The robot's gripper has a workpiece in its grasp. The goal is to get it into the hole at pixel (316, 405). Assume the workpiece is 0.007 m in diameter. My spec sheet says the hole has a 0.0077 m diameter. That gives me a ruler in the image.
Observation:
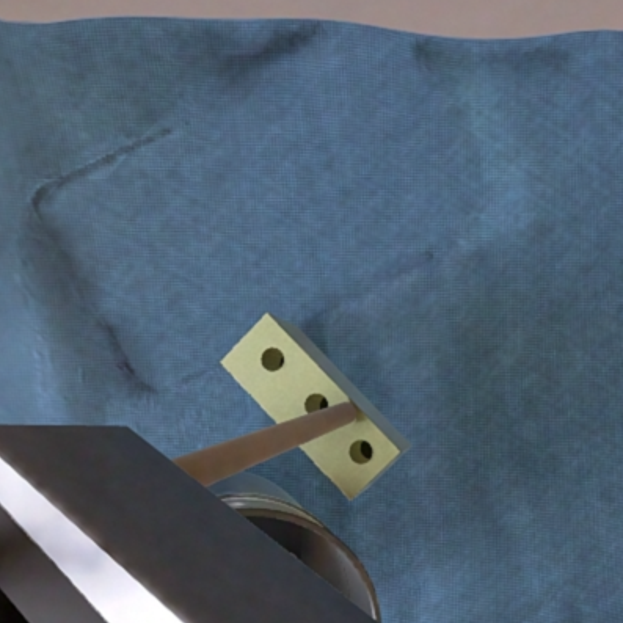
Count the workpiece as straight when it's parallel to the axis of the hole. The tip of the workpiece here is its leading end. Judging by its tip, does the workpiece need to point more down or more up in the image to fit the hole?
down
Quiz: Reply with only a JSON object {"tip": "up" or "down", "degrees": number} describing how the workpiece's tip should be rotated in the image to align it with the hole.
{"tip": "down", "degrees": 6}
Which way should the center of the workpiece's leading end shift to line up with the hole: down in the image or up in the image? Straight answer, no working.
up
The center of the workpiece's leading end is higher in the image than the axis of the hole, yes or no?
no
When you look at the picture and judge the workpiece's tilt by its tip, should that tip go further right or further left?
The tip should go further left.
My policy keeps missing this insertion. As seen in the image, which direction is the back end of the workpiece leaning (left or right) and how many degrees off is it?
Left, 6 degrees
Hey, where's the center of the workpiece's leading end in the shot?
(345, 412)
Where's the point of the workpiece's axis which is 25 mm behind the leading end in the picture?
(319, 422)
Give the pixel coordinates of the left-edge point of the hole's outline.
(304, 405)
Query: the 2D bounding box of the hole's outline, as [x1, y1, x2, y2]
[304, 393, 328, 417]
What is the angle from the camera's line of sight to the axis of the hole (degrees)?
13
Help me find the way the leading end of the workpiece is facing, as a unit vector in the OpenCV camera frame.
[0.28, -0.16, 0.95]
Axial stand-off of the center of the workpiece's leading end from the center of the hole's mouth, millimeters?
Can't tell exactly when looking along the axis: about 0 to 20 mm. A side view would settle it.
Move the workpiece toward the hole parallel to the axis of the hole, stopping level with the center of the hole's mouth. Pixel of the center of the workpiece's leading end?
(346, 412)
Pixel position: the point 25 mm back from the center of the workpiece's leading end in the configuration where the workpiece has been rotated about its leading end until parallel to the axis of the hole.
(329, 413)
